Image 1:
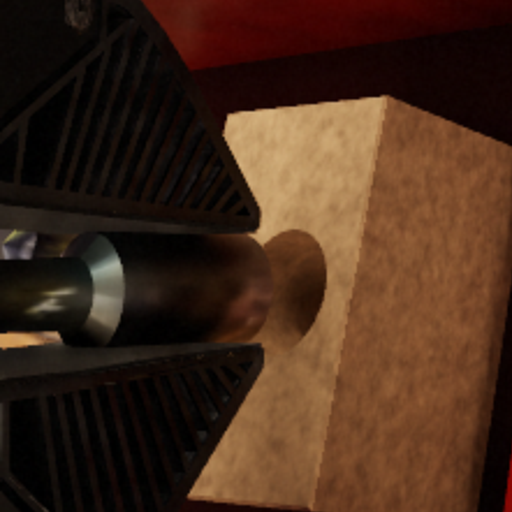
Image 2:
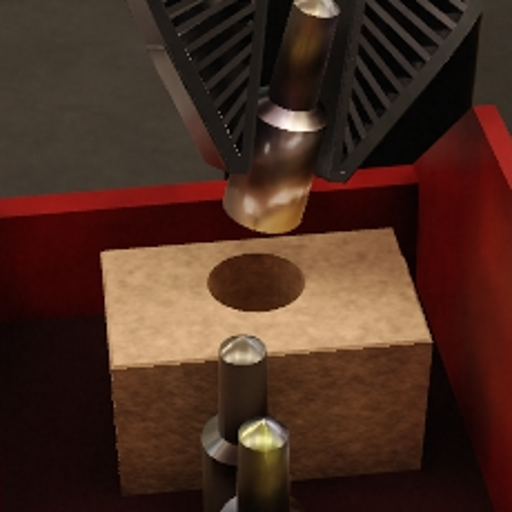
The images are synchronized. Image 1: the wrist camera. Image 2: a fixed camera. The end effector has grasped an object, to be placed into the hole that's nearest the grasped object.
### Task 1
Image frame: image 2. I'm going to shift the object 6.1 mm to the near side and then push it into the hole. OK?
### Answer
Not yet. Tilt the object's tail end 13° left, pivoting on its leading end. Then make that move, and guide it straight in.
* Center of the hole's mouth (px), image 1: (281, 292)
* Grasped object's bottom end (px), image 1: (236, 288)
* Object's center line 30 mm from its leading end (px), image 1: (22, 295)
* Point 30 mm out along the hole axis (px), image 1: (97, 247)
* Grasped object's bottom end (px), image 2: (262, 209)
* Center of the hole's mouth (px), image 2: (256, 282)
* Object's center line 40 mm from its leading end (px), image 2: (314, 14)
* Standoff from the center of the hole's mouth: 12.3 mm
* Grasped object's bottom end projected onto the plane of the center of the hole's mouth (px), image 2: (262, 262)
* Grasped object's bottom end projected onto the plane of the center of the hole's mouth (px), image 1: (306, 305)

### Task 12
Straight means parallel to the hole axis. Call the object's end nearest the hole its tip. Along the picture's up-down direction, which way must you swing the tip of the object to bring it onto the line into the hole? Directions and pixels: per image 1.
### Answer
Downward
